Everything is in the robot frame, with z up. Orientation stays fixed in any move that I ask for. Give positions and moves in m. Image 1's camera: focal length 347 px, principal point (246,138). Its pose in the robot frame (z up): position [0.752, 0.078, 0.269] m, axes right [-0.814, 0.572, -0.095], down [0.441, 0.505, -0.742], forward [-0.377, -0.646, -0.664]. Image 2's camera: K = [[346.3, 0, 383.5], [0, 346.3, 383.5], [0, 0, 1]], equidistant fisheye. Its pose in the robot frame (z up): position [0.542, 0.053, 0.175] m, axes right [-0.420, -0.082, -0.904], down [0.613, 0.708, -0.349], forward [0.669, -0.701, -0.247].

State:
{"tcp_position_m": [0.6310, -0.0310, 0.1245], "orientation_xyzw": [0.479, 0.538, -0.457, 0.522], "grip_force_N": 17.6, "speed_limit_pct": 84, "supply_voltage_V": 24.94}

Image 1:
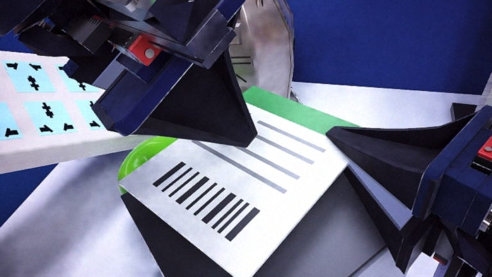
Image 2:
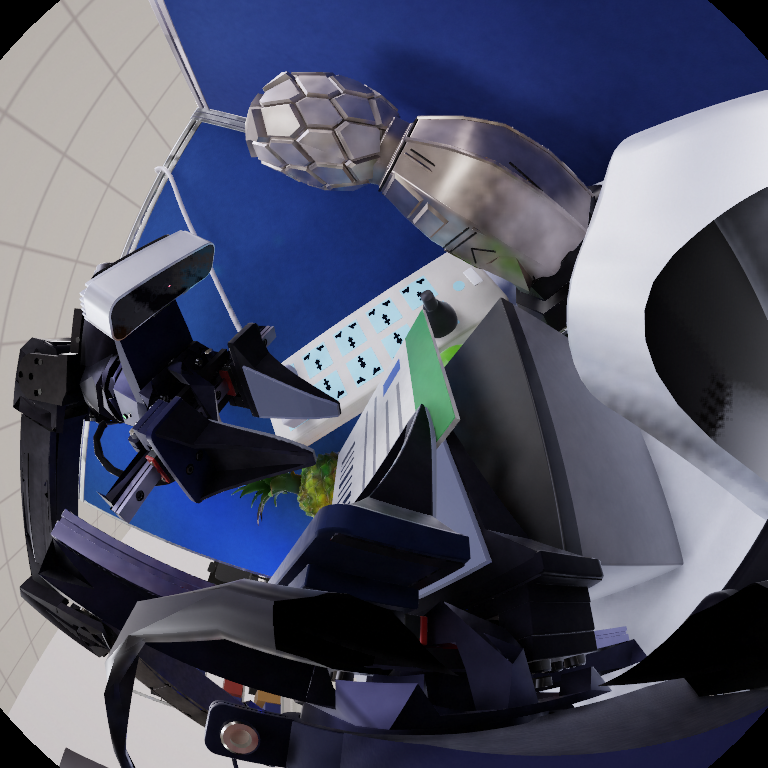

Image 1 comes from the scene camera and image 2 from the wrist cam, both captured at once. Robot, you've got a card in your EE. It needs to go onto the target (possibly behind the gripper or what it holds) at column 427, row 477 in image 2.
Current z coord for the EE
0.1245 m

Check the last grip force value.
17.6 N

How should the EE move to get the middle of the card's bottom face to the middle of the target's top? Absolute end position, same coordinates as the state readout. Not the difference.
[0.6279, -0.0192, 0.0966]

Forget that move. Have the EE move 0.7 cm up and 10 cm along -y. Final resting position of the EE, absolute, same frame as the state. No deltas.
[0.6310, -0.1310, 0.1315]
